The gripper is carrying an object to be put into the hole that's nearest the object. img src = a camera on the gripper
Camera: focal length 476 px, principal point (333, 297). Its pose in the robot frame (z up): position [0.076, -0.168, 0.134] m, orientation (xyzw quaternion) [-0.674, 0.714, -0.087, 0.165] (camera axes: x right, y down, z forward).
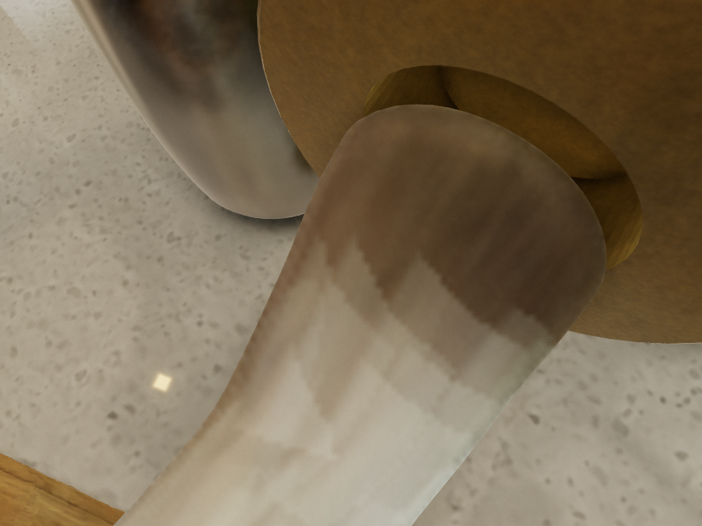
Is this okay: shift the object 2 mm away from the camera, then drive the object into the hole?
Yes. It's already straight, so go ahead.

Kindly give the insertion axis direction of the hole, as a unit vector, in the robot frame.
[0.81, -0.58, 0.00]

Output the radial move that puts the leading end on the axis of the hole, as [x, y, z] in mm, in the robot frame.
[-0.2, -0.3, -1.9]

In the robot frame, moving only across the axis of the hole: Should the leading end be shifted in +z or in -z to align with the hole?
-z
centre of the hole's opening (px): (486, 186)
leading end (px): (475, 195)
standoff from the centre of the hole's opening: 4 mm
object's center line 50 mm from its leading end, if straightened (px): (307, 457)
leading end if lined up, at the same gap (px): (475, 202)
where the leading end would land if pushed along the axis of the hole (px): (486, 178)
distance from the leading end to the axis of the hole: 2 mm
